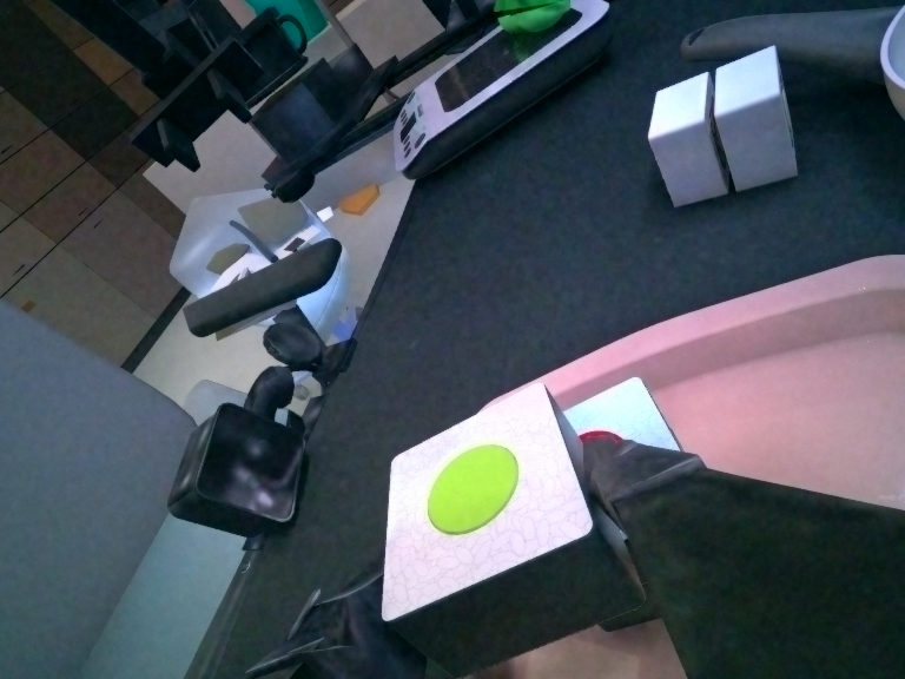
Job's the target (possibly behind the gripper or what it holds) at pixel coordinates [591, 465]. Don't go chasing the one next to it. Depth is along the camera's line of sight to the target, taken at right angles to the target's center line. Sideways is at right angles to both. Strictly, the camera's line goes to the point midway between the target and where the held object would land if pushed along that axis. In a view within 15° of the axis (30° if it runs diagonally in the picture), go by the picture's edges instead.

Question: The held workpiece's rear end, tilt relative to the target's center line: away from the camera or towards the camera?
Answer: Away

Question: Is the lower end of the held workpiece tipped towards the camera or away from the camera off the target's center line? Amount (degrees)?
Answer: Towards, 7°

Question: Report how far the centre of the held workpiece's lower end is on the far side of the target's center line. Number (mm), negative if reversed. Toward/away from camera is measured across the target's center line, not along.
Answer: -10.2

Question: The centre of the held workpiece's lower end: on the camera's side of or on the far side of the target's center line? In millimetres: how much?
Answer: Camera's side, 10.2 mm

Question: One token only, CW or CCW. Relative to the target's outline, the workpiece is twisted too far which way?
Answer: CCW

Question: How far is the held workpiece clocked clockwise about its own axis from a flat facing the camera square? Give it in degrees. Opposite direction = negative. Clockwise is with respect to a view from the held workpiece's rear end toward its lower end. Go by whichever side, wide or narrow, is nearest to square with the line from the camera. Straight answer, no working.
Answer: 24

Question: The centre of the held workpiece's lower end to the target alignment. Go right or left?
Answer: Right

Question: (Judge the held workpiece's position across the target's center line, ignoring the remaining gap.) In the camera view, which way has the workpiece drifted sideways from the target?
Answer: To the left

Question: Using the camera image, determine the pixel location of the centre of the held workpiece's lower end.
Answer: x=527, y=551

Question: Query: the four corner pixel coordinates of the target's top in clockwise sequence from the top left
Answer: x=504, y=438, x=638, y=372, x=712, y=505, x=536, y=576

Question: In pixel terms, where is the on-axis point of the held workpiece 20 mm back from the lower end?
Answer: x=474, y=490

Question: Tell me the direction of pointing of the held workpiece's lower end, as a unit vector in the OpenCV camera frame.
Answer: [0.53, 0.72, 0.45]

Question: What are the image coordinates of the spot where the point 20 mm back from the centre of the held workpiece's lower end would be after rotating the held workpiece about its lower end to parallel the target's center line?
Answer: x=473, y=505

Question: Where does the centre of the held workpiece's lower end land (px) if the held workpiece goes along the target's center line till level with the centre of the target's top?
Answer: x=547, y=569

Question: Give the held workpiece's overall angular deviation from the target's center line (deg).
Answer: 8°
